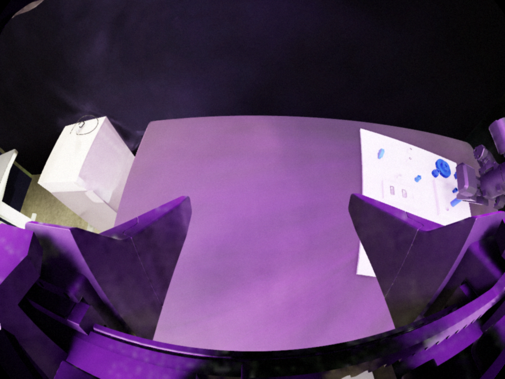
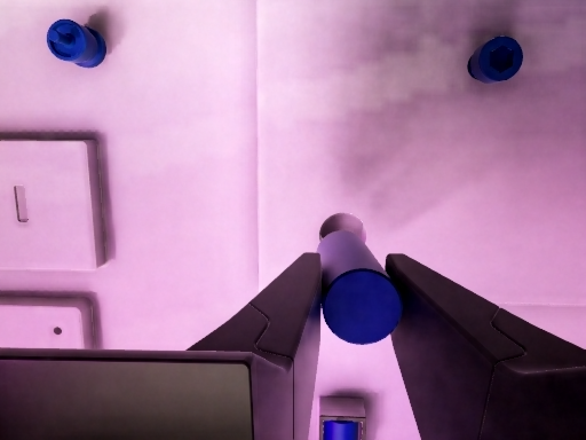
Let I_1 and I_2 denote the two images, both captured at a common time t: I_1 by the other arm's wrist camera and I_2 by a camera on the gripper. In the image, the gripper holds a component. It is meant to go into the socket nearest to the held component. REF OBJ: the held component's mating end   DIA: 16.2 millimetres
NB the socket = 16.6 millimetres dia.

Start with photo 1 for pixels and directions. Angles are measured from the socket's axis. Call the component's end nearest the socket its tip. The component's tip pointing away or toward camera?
toward
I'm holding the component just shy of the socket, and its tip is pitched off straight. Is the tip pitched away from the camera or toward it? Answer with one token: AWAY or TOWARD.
TOWARD
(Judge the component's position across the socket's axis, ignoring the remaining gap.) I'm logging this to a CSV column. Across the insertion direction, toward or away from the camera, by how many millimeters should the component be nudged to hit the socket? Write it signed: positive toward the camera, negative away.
-2.0
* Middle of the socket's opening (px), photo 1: (446, 207)
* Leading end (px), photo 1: (452, 204)
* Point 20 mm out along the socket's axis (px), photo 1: (451, 204)
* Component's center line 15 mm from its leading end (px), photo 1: (455, 201)
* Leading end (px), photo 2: (341, 255)
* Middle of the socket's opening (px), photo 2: (342, 235)
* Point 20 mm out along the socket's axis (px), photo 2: (346, 250)
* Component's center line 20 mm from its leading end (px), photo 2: (347, 272)
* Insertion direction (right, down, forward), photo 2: [0.05, -0.19, 0.98]
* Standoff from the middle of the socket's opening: 22.5 mm
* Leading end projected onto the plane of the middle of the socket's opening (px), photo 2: (338, 238)
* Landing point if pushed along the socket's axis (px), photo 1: (446, 208)
